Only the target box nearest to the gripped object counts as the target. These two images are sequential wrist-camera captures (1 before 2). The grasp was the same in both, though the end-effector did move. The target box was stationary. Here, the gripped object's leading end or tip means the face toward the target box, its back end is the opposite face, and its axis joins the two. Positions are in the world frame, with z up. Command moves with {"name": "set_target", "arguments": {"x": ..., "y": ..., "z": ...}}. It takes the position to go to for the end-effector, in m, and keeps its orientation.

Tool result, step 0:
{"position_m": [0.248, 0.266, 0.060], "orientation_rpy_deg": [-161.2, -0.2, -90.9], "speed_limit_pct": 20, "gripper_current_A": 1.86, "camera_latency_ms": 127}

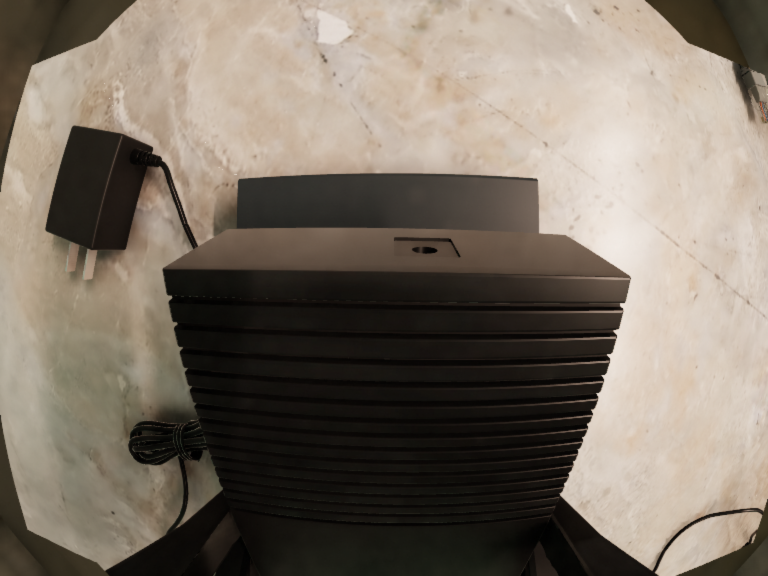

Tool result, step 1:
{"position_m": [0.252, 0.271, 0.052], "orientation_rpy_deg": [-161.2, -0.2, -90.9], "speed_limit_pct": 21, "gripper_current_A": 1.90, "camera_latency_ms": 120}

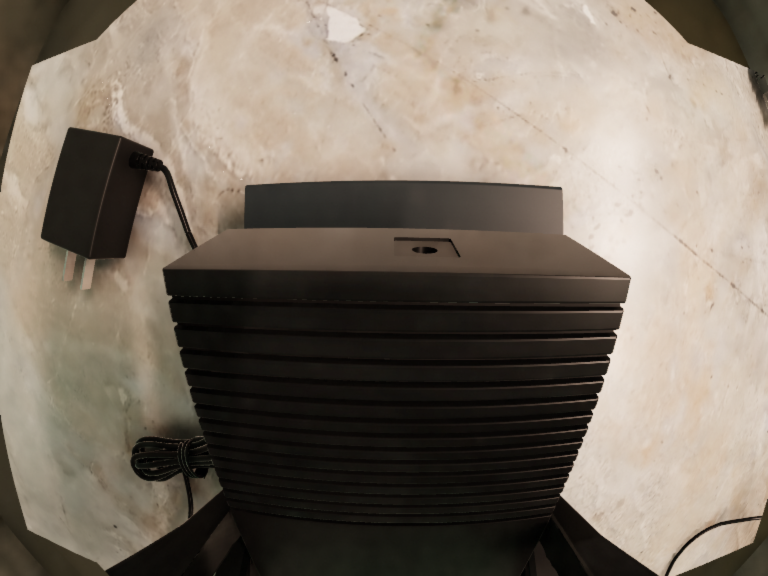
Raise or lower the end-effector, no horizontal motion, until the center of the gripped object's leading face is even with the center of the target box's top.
{"name": "set_target", "arguments": {"x": 0.252, "y": 0.271, "z": 0.030}}
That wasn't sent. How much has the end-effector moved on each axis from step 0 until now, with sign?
[0.004, 0.005, -0.008]
